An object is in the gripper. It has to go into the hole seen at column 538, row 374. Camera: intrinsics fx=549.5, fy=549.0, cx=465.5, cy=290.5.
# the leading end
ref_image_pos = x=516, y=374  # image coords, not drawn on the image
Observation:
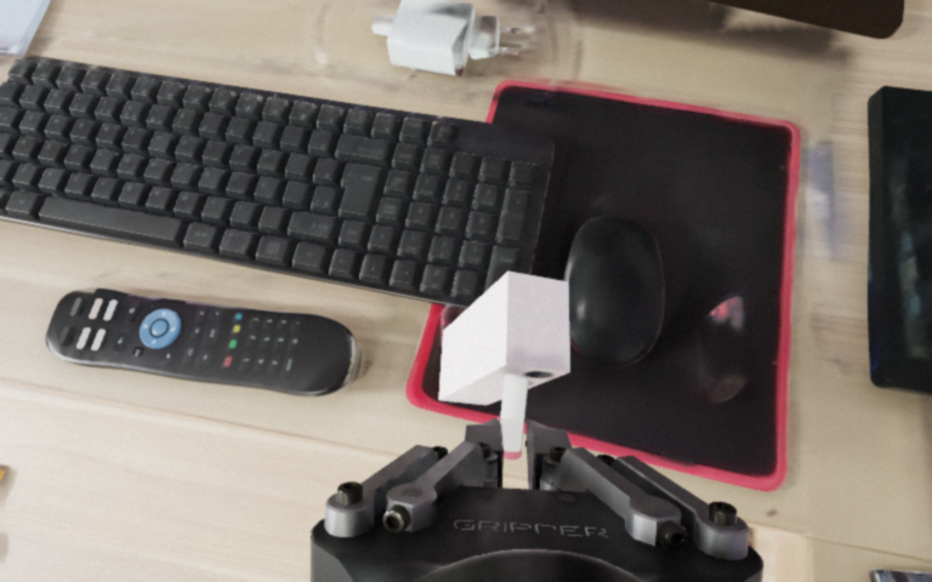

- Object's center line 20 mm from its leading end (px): x=511, y=423
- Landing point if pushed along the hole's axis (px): x=516, y=370
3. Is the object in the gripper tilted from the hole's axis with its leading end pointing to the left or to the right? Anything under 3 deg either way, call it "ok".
Right
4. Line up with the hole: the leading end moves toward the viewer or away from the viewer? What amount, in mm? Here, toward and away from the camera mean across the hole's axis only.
Can't tell exactly from this view: probably between 5.0 mm away and 16.0 mm away. I'd look again from closer, or from another side.
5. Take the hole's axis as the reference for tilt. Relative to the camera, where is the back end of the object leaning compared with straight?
Away from the camera
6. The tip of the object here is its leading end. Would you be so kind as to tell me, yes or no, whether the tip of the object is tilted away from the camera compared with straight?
No
